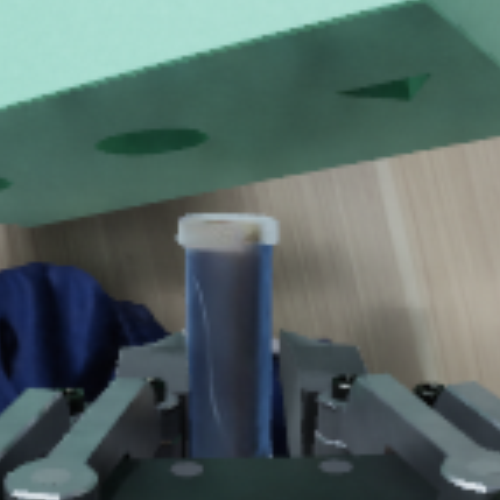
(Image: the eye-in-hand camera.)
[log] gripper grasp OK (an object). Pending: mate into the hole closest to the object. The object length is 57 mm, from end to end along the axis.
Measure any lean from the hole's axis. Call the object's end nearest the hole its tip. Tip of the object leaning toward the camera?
Yes

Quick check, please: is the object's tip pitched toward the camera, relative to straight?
Yes

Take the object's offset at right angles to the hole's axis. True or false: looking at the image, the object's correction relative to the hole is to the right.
False

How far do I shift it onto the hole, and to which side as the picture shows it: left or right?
13.8 mm to the left

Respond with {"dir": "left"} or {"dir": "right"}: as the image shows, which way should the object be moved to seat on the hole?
{"dir": "left"}

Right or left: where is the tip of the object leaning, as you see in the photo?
right
